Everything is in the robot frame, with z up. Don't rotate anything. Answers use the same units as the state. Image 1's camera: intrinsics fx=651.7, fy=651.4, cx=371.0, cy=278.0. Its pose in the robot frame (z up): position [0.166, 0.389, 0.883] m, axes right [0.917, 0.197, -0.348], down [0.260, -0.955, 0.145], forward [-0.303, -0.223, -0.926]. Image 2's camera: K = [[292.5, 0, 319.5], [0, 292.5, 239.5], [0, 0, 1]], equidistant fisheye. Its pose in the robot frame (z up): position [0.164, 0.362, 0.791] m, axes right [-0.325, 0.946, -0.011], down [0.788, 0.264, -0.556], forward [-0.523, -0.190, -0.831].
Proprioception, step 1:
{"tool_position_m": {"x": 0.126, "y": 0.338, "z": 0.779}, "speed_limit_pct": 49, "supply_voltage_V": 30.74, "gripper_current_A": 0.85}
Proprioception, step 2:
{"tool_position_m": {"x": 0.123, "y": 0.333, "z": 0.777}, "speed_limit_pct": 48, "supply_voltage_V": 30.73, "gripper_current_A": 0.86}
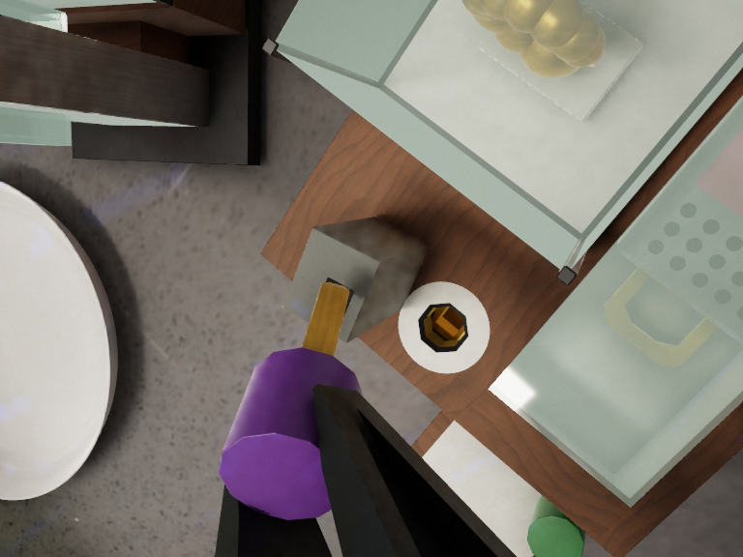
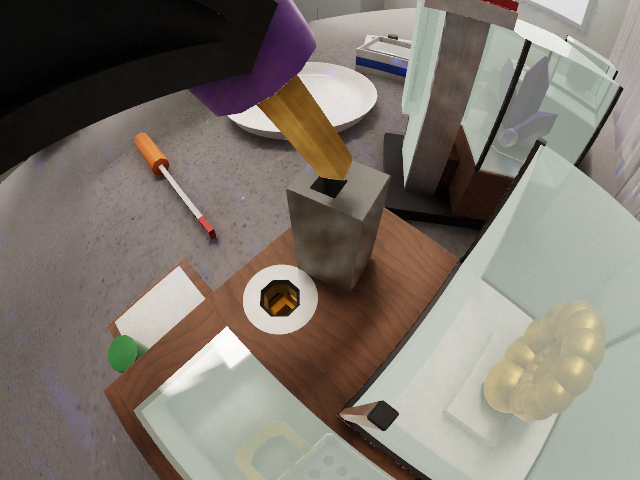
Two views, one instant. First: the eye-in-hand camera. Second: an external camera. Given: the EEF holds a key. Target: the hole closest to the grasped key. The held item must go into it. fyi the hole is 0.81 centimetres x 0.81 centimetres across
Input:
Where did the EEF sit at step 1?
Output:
{"x": 0.126, "y": 0.338, "z": 0.779}
